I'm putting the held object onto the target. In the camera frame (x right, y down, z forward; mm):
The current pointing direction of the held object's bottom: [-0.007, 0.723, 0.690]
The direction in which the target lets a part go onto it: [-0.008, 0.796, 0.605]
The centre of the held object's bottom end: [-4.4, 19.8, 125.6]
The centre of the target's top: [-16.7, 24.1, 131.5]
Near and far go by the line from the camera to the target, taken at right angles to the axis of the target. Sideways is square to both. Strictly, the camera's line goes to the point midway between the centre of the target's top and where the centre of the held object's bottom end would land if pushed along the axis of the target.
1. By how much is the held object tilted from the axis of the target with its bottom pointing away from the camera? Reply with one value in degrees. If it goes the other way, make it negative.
+6
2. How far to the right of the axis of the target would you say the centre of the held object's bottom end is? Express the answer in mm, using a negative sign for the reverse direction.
+11.9
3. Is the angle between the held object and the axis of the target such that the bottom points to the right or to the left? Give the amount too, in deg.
1° right
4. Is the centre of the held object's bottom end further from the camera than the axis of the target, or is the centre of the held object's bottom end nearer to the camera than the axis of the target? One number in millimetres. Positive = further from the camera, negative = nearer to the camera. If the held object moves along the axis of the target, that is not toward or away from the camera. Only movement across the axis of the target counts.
-3.4
